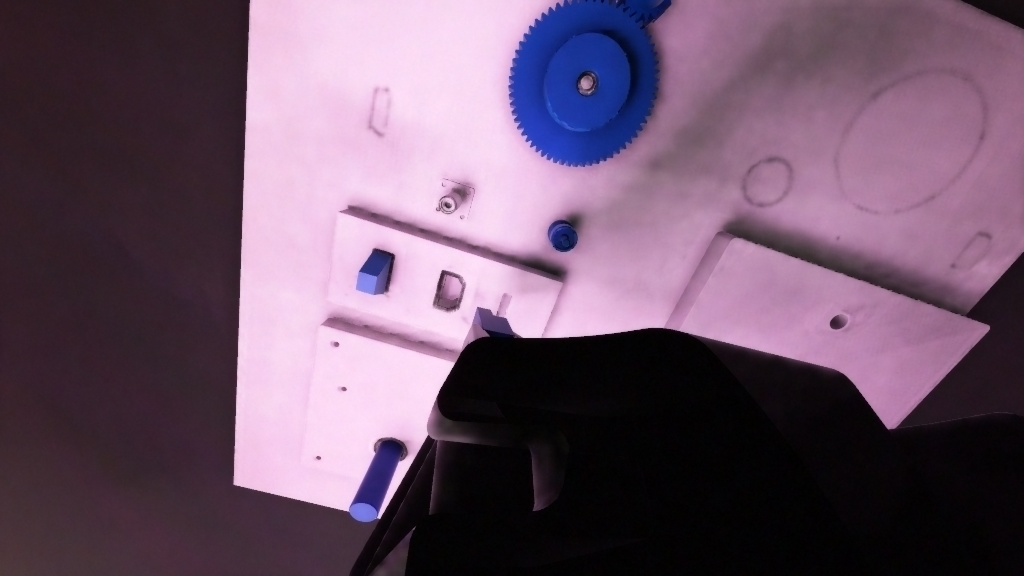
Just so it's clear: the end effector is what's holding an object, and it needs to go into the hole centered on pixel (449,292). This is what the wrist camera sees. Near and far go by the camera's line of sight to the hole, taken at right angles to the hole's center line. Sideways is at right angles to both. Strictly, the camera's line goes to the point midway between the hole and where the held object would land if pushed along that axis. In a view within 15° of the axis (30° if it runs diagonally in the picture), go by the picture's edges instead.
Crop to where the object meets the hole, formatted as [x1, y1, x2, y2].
[420, 250, 590, 420]
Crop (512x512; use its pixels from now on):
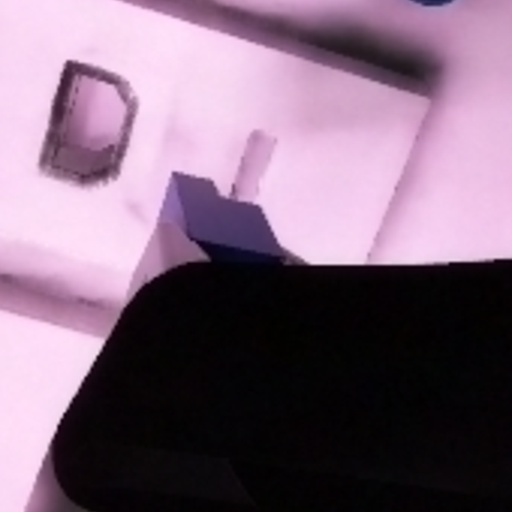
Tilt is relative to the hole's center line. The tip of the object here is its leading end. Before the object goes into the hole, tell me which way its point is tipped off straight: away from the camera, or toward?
Away
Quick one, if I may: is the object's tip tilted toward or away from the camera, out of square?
Away
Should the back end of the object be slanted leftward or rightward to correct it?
It should be slanted leftward.
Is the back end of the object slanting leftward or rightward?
It slants rightward.
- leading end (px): (185, 232)
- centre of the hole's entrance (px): (90, 129)
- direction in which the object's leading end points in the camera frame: [-0.21, -0.31, 0.93]
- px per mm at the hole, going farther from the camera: 5.2
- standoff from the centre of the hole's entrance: 35.4 mm
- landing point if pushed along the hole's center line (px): (206, 136)
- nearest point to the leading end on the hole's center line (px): (43, 223)
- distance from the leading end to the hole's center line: 20.2 mm
